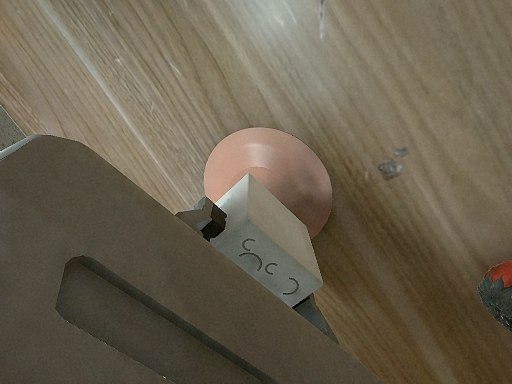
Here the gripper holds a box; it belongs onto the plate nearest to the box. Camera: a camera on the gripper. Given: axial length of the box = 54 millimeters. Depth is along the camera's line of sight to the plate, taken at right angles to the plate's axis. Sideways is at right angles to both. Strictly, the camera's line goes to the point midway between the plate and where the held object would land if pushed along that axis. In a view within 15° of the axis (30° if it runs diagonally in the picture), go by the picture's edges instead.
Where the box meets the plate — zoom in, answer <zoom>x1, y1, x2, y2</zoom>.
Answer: <zoom>150, 110, 350, 310</zoom>
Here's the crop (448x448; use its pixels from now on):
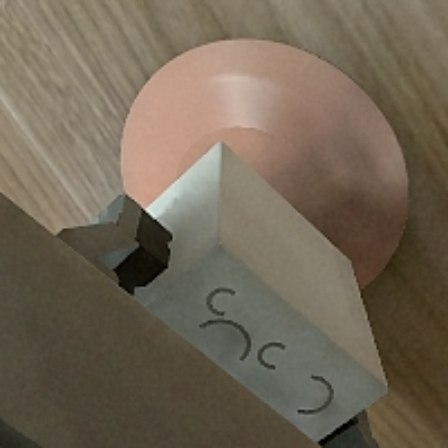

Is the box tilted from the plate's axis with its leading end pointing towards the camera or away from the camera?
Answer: away

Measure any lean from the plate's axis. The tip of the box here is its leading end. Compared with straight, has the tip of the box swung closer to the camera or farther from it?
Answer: farther

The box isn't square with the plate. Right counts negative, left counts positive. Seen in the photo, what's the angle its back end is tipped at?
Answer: -17°

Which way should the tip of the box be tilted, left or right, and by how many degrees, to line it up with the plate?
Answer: Right, 17 degrees

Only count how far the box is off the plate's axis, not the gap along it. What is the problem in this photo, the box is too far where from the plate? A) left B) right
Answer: B

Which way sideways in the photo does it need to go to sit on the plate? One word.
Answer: left

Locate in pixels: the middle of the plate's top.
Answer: [247, 199]

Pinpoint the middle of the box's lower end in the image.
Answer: [220, 260]

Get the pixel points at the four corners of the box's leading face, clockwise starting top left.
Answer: [88, 259], [221, 138], [351, 260], [220, 364]

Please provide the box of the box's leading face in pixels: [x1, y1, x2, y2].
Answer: [88, 138, 351, 364]

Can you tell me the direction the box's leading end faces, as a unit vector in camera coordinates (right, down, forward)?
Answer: [-0.02, -0.43, 0.90]

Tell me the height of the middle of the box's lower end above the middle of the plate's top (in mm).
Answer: 32.8

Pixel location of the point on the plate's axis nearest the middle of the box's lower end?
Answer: [212, 250]

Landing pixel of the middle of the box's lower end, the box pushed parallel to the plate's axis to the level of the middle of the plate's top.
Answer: [254, 208]

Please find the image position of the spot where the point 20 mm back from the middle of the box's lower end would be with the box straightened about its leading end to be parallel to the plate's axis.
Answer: [194, 299]
